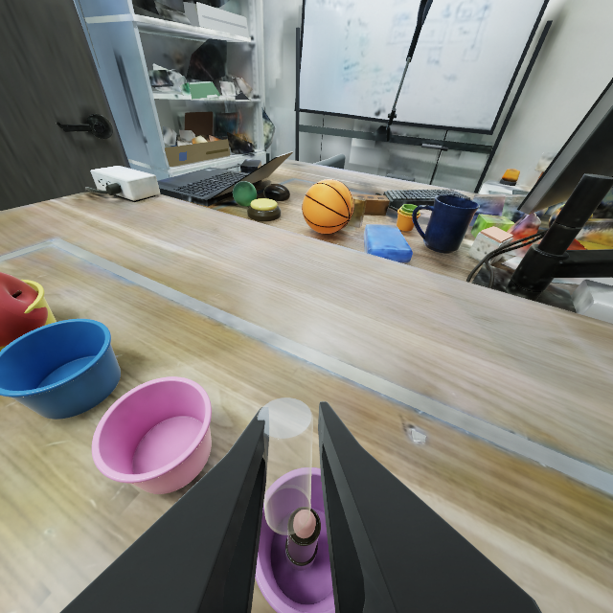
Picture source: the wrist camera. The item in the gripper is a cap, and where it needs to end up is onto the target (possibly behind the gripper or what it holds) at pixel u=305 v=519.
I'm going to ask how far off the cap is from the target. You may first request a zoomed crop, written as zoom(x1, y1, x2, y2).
zoom(240, 470, 340, 570)
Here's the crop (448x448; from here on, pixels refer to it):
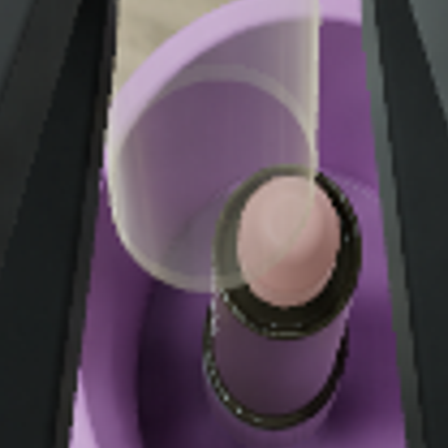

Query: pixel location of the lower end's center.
x=213, y=178

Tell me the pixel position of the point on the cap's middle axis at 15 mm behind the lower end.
x=213, y=89

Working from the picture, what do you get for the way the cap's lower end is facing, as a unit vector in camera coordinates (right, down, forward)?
[-0.03, 0.89, 0.45]

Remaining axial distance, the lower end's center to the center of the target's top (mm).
Unclear when looking along the axis: probably 0 to 12 mm. A look from the side would settle it.

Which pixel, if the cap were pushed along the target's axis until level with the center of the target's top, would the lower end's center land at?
x=213, y=197

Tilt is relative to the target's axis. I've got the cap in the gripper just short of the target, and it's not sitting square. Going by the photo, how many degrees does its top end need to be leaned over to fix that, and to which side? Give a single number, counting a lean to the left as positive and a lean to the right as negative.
-2°

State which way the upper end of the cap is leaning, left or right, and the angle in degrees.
Left, 2 degrees

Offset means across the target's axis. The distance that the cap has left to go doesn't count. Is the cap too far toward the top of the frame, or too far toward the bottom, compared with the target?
Too far toward the top

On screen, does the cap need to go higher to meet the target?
No

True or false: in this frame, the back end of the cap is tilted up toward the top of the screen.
True
